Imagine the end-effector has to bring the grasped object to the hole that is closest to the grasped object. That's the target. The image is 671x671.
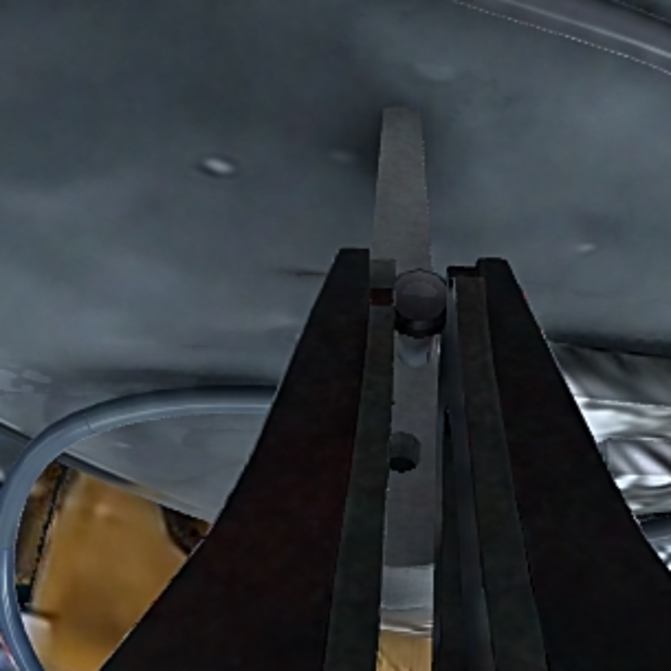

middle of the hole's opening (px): [400, 451]
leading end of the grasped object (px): [414, 352]
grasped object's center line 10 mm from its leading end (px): [418, 308]
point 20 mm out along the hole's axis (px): [405, 380]
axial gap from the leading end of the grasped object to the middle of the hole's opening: 26 mm
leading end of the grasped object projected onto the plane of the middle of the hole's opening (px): [406, 450]

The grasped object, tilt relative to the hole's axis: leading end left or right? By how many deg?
0.3° right

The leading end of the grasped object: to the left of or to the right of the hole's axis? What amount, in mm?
1 mm right

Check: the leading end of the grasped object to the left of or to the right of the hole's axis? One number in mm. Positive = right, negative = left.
1

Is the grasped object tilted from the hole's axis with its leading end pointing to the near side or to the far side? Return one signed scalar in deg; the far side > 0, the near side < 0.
4.5

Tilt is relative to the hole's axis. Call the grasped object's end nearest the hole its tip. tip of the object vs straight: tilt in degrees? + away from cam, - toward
+4.5°
